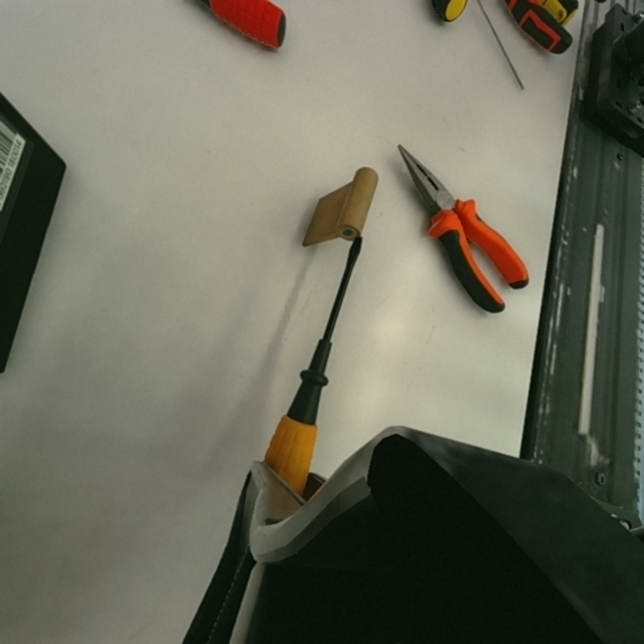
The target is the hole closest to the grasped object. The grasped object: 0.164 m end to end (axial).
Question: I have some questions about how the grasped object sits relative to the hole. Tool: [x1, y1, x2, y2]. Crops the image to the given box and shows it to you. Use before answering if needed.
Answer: [320, 180, 430, 290]
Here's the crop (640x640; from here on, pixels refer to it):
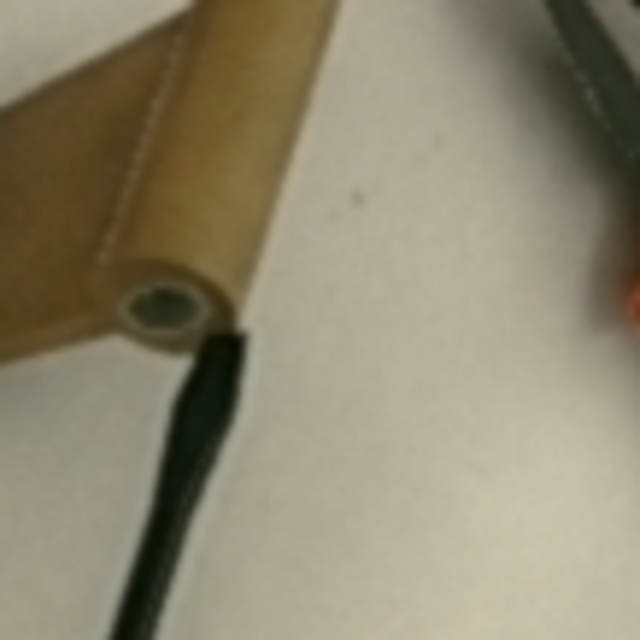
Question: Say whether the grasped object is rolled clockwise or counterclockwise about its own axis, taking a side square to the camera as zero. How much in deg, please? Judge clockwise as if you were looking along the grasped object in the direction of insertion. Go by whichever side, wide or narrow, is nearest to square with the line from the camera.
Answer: Unclear from this view: somewhere between 17° counterclockwise and 52° counterclockwise. I'd look again from closer, or from another side.
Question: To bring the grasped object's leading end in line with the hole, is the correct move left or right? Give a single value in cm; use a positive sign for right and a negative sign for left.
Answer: -0.72
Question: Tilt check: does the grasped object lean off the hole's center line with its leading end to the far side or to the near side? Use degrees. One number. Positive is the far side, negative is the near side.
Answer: 0
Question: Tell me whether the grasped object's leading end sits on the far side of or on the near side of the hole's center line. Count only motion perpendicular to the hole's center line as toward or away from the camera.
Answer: near side
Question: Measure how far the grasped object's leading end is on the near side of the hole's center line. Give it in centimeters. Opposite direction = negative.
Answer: 0.17
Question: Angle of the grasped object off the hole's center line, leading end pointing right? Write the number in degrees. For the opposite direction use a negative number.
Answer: 0
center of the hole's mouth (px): (164, 309)
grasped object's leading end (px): (228, 334)
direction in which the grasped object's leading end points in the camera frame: [0.31, -0.92, 0.24]
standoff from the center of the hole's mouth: 0.17 cm
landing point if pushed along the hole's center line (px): (232, 320)
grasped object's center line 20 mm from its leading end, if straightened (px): (175, 501)
